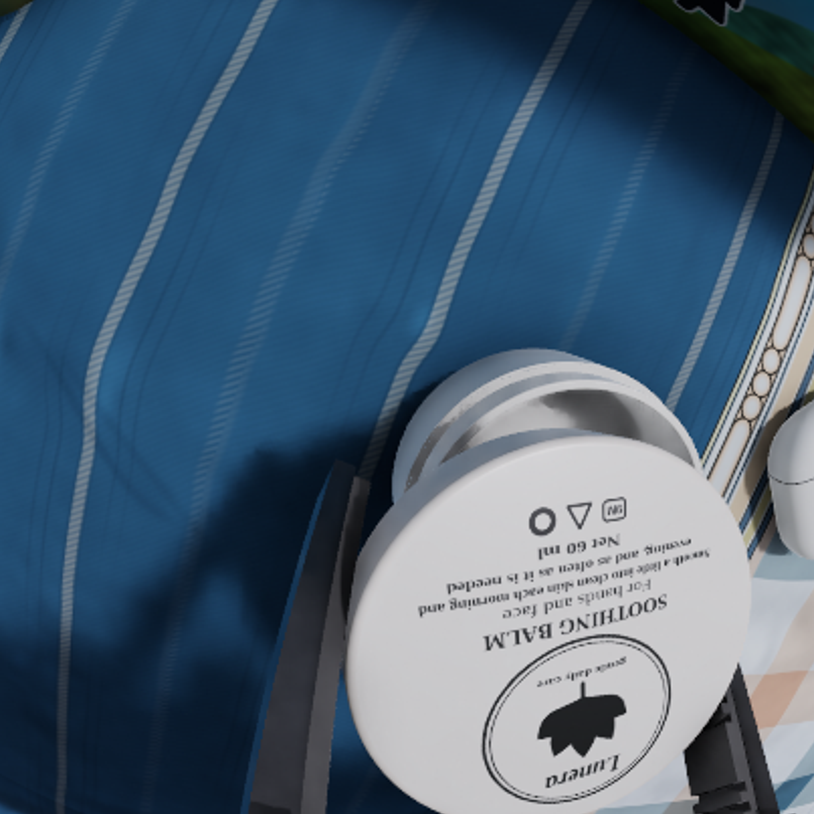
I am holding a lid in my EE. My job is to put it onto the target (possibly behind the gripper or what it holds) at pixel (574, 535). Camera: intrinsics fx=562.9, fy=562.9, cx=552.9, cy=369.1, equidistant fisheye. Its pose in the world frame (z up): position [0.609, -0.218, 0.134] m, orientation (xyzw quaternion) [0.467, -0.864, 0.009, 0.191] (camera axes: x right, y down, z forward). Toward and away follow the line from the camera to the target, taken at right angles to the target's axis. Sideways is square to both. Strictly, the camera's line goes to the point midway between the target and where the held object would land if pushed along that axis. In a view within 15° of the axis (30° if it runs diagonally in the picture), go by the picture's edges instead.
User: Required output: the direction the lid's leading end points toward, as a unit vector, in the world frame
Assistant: [-0.10, 0.16, -0.98]
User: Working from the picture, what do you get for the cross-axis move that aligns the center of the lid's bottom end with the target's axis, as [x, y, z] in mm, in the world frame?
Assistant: [-1.9, -14.2, 0.0]
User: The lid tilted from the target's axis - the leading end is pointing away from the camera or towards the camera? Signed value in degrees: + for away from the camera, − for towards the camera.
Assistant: +6
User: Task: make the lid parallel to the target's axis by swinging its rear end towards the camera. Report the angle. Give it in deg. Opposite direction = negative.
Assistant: -6
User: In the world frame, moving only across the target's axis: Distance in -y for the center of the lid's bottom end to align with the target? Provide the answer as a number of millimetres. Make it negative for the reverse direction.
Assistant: +14.2
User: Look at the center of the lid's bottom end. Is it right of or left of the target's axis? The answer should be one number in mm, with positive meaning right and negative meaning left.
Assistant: -14.2
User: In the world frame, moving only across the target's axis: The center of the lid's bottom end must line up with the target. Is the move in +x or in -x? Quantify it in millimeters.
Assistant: -x, 1.9 mm
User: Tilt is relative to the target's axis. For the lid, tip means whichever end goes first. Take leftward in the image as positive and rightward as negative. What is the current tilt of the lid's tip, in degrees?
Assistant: 9°
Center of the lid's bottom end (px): (549, 631)
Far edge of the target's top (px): (637, 626)
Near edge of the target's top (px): (491, 408)
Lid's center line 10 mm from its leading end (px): (576, 656)
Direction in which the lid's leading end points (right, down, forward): [-0.41, 0.01, 0.91]
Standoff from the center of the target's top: 22.1 mm
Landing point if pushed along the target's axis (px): (513, 569)
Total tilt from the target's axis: 11 deg
